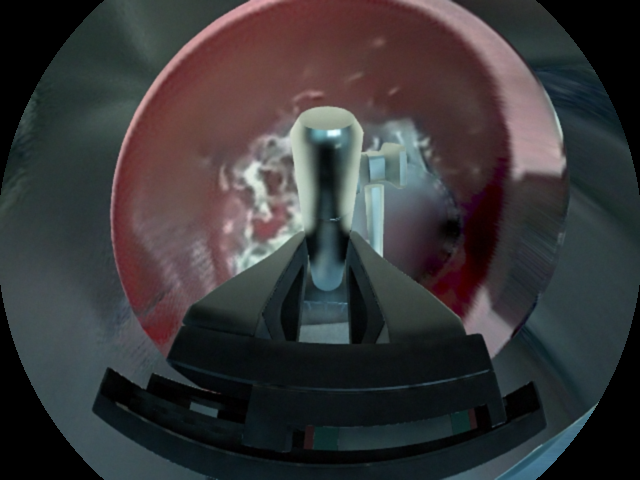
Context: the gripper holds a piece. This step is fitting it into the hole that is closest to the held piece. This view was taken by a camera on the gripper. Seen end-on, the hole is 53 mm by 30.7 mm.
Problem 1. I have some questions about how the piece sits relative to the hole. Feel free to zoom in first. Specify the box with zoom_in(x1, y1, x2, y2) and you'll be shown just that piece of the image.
zoom_in(140, 0, 500, 360)
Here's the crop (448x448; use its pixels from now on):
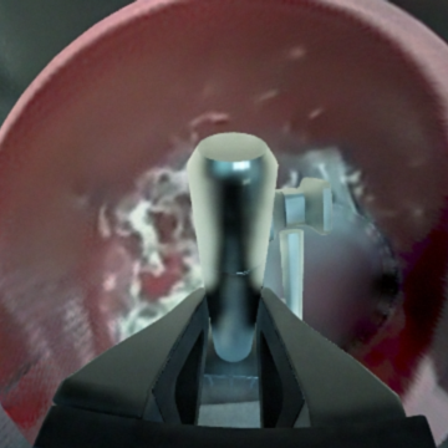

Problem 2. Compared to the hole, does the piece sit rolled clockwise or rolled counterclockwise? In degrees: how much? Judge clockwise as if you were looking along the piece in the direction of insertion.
9 degrees clockwise

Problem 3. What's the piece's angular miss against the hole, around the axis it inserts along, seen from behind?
9 degrees clockwise

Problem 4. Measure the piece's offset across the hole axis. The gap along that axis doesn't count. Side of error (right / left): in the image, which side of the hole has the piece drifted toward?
Left

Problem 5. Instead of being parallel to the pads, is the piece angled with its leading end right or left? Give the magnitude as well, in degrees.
0 degrees

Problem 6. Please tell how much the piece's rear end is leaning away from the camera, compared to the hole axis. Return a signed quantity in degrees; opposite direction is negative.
-4

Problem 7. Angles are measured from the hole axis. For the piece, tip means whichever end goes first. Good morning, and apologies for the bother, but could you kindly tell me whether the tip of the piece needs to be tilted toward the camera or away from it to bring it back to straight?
Toward
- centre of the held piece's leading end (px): (232, 368)
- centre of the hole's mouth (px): (237, 381)
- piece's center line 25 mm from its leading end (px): (233, 354)
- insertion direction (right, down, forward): [0.01, 0.58, 0.81]
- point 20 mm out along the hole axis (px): (238, 370)
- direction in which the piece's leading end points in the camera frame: [0.03, 0.54, 0.84]

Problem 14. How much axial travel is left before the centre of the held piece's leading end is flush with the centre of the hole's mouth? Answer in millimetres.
Unclear from this far: probably 9 to 29 mm. A closer look would help.
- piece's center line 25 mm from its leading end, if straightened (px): (234, 351)
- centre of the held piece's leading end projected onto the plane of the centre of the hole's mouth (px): (232, 380)
